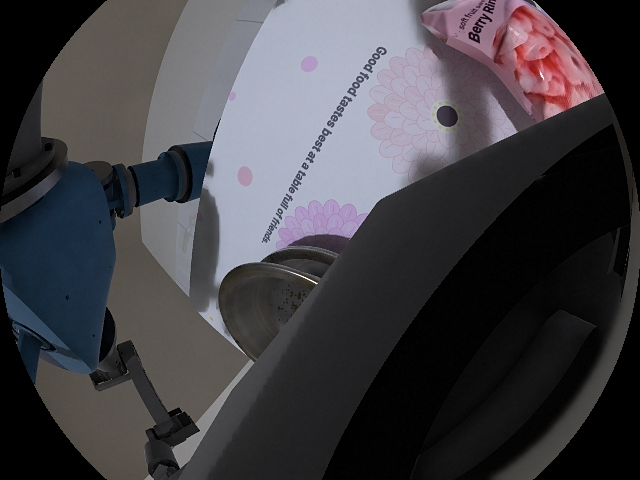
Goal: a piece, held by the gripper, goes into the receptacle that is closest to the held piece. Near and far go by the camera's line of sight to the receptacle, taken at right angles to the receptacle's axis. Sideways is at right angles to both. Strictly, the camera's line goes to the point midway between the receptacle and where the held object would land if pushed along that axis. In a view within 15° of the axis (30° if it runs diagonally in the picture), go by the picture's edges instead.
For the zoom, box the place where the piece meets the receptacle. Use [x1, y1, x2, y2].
[140, 190, 370, 420]
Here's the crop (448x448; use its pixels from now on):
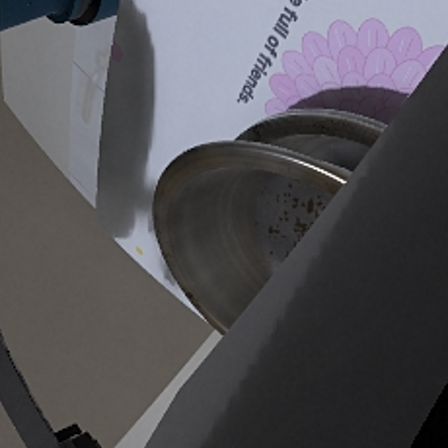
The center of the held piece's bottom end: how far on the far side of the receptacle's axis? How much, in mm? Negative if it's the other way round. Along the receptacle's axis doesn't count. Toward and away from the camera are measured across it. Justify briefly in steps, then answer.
Leading end at [332, 241], receptacle at [339, 253]
Gap along the axis ≈ 1.3 mm
Pushed straight in, it lands at [333, 240]
Its miss has a component of 8.0 px nearer to the camera
Scale that way ≈ 1.07 px/mm
Offset = 8.0 / 1.07 = 7.5 mm
=> -7.5
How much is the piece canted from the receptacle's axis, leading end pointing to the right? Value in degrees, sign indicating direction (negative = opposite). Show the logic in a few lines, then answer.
Leading end at [332, 241]
10 mm back along its center line: [325, 252]
If it were straight, that would be at [325, 252]
The difference has a component of 0.1 px to the right
At about 1.73 px/mm, that's 0.1 / 1.73 = 0.1 mm
Its tail end leans asin(0.1 / 10) = 1° that way, so its leading end points to the left
=> -1
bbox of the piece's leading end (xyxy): [258, 167, 416, 301]
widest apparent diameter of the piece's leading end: 172 px
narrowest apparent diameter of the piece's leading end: 114 px
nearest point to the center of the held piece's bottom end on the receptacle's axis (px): [338, 254]
